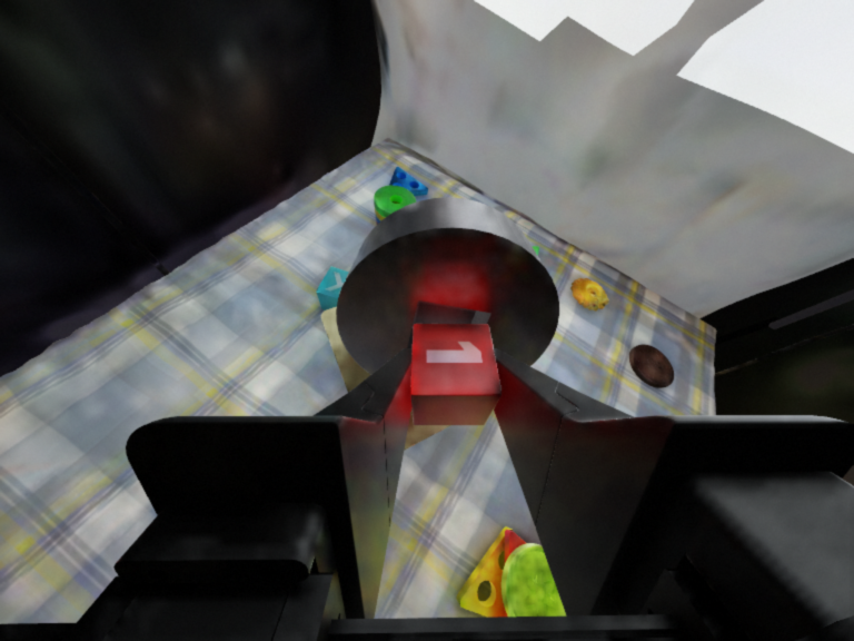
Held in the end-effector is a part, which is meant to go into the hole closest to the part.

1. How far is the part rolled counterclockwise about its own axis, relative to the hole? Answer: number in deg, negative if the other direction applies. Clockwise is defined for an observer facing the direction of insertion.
+11
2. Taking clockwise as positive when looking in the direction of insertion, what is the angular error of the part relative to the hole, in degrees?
-11°
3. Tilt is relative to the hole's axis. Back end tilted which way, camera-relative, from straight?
Away from the camera.
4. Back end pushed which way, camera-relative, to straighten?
Toward the camera.
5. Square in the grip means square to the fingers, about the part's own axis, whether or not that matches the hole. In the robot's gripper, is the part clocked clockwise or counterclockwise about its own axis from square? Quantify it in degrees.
0 degrees
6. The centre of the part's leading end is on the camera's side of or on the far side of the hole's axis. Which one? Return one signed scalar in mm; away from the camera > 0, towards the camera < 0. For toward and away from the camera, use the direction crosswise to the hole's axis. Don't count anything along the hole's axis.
+2.7
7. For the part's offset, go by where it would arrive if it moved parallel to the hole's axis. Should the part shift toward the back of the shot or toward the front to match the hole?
Toward the front
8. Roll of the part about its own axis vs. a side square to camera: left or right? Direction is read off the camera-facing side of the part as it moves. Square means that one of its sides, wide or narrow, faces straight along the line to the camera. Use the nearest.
Right
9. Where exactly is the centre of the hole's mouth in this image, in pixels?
[445, 334]
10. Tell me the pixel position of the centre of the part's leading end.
[448, 344]
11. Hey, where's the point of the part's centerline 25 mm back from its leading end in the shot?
[451, 401]
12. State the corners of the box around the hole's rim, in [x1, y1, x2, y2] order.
[406, 300, 491, 362]
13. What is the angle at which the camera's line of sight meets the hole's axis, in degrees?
44 degrees
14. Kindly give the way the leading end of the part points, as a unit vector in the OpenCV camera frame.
[-0.01, -0.78, 0.63]
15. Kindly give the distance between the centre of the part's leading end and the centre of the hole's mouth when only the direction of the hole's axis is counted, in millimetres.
3.5 mm
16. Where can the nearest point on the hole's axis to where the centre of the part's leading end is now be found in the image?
[446, 340]
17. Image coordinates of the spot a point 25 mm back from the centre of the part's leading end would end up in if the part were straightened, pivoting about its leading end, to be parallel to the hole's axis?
[451, 394]
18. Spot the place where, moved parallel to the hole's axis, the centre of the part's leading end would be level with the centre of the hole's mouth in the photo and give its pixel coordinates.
[447, 338]
